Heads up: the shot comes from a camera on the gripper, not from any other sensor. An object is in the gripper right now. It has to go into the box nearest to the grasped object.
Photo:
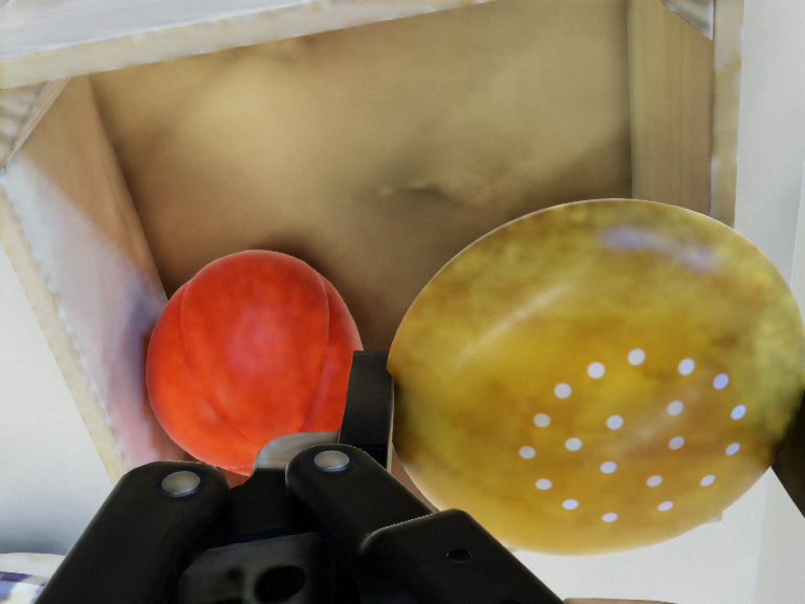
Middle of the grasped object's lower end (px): (588, 377)
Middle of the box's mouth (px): (394, 336)
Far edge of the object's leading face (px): (607, 520)
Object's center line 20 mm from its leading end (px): (612, 452)
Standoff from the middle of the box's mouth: 20 mm
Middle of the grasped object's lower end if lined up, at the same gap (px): (398, 401)
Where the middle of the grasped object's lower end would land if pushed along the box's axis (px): (566, 314)
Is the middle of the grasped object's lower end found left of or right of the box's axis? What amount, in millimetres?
Right, 33 mm
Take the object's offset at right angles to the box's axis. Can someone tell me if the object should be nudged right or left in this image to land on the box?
It should be nudged left.
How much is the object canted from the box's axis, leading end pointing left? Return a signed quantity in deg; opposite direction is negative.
-1
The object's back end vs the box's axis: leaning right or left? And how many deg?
Left, 1 deg
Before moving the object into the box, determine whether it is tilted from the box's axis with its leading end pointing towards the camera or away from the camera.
Away
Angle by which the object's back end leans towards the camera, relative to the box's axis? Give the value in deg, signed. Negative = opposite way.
2
